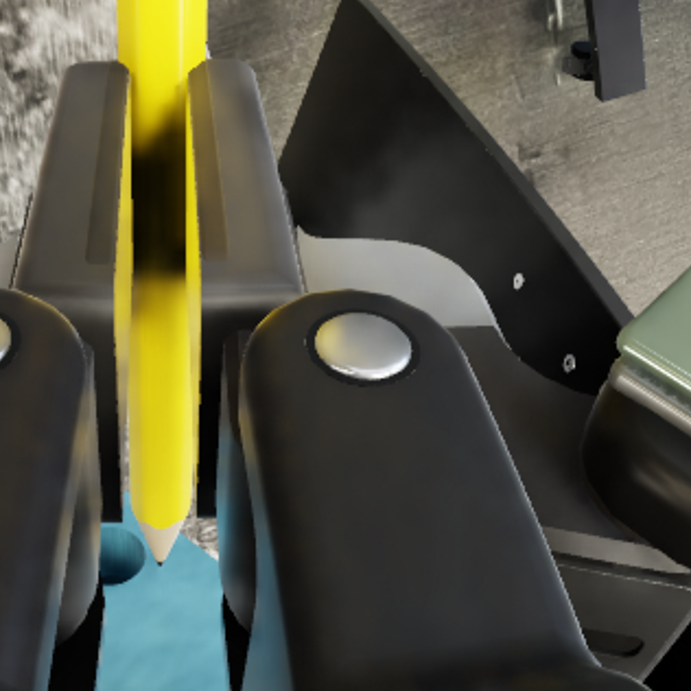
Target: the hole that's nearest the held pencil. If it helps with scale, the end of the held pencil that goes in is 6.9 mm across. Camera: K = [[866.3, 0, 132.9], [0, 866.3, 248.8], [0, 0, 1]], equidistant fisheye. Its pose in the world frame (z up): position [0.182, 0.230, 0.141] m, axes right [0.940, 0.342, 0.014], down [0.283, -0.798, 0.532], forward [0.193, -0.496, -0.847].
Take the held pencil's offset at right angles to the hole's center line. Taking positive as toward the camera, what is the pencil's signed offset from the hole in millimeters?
+3 mm
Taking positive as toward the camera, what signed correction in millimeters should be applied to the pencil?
-3 mm
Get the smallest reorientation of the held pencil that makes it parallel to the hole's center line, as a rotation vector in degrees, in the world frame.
[-1, 0, 1]
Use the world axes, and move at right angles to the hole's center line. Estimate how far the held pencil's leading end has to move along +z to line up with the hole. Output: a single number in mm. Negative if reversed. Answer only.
-3
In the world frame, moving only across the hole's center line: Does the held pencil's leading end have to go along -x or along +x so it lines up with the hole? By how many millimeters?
7 mm -x
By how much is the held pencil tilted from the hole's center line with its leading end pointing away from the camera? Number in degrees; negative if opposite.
1
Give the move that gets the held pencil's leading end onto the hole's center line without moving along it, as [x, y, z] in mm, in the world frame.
[-7.1, -2.8, -2.6]
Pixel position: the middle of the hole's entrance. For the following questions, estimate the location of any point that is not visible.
[107, 555]
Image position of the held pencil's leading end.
[160, 566]
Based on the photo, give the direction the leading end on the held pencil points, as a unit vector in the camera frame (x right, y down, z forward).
[0.02, 0.83, 0.55]
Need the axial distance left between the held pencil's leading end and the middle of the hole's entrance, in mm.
0
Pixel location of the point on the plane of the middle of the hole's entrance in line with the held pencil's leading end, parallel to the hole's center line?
[160, 567]
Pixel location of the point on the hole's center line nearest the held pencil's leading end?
[107, 553]
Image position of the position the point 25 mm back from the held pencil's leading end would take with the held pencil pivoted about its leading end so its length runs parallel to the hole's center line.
[159, 446]
